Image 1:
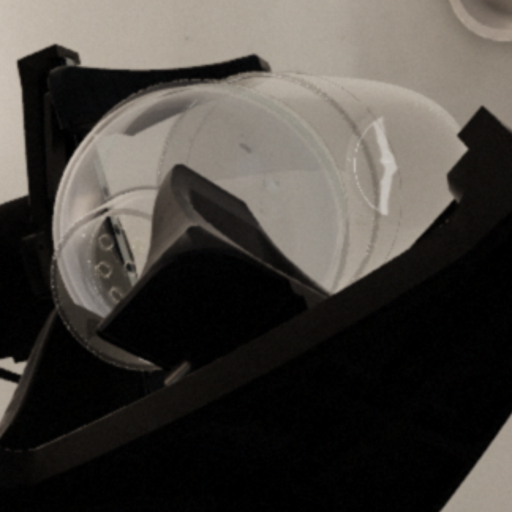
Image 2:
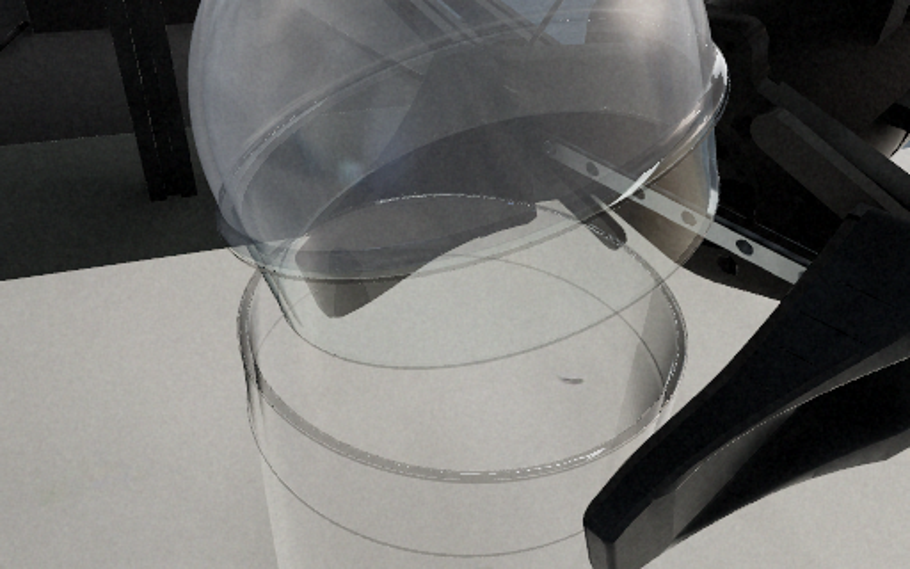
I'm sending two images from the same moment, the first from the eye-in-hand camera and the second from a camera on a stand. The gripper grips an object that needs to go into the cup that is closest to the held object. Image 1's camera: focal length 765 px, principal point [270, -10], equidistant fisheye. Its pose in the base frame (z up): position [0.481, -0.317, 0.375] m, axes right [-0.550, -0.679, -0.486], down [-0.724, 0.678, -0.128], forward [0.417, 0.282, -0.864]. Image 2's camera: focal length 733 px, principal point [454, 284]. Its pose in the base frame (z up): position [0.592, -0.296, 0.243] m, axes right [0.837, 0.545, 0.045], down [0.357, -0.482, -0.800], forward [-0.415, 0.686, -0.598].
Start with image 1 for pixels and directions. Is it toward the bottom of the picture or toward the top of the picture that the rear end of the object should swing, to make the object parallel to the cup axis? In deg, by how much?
up, 11°

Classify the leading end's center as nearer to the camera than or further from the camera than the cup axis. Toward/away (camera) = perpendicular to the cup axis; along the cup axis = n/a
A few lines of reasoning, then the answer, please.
Image 1: leading end at [218, 210], cup at [258, 199]
Image 2: leading end at [485, 213], cup at [463, 302]
Let g be the gap along the axis, d the offset away from image 1's camera, and s the offset downward in image 1
s ≈ 0.7 mm
In image 1 it looks 13.2 mm out along the axis: 0.51 g + 0.86 d = 13.2
In image 2 it looks 16.6 mm out along the axis: 0.79 g + 0.36 d + 0.5 s = 16.6
Solving: g = 18.6 mm, d = 4.3 mm
=> further

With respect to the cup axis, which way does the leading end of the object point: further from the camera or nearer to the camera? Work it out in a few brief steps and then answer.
Leading end at [218, 210]
10 mm back along its center line: [209, 218]
If it were straight, that would be at [200, 214]
The difference has a component of 7.1 px nearer to the camera
At about 2.71 px/mm, that's 7.1 / 2.71 = 2.6 mm
Its rear end leans asin(2.6 / 10) = 15° that way, so its leading end points further from the camera
=> further
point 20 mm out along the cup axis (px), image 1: [226, 206]
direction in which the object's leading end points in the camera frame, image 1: [0.20, 0.03, 0.98]
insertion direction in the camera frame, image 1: [0.49, 0.13, 0.86]
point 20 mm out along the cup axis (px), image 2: [469, 215]
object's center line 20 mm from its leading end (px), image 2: [455, 114]
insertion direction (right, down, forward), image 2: [-0.04, 0.80, 0.60]
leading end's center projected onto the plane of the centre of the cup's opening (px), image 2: [479, 294]
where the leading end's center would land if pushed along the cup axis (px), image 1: [249, 203]

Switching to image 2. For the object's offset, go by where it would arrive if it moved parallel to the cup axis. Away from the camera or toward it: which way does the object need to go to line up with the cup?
toward

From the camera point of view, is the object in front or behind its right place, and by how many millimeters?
Behind, 3.0 mm
